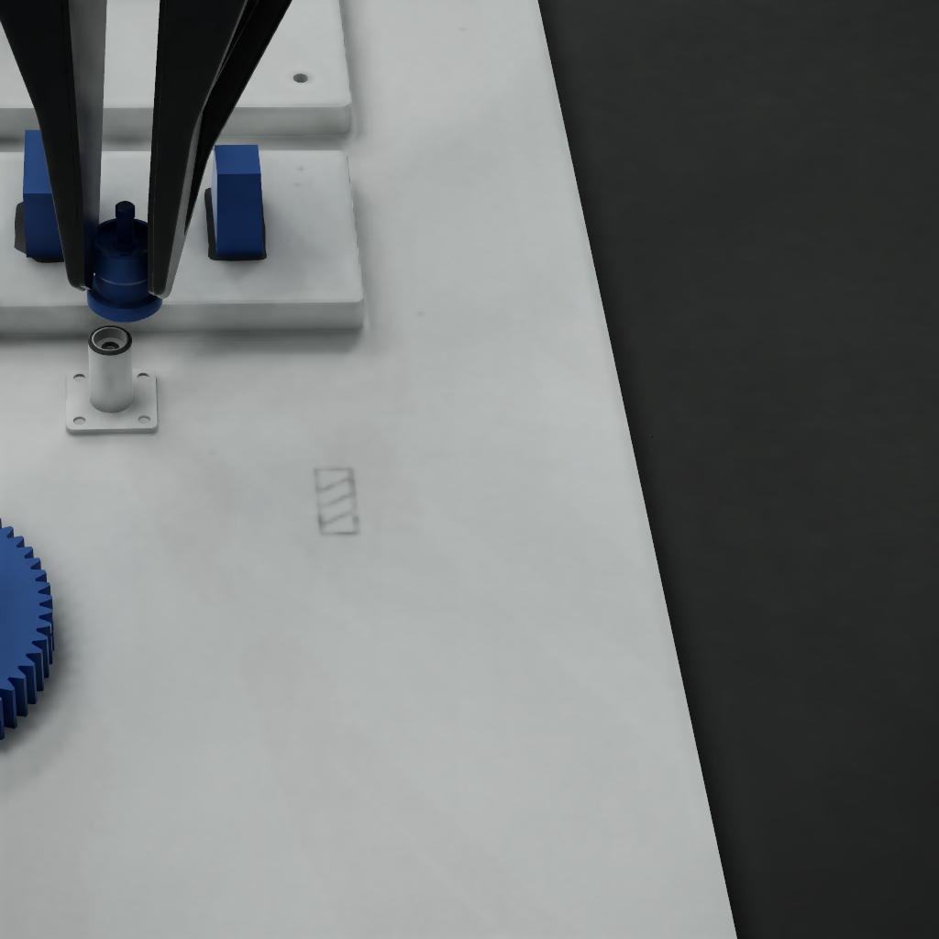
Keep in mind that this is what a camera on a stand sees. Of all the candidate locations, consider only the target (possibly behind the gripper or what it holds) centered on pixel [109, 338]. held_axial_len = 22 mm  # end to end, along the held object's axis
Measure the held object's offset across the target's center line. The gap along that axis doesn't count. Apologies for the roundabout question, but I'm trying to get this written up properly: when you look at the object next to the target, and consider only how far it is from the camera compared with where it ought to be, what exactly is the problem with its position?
It's too far from the camera
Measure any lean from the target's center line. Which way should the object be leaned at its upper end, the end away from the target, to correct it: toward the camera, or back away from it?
Toward the camera
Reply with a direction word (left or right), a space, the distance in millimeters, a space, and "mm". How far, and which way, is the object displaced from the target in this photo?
right 3.0 mm
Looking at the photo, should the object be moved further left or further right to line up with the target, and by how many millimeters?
Further left, 3.0 mm
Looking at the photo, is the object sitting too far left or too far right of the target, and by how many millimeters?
Too far right, 3.0 mm
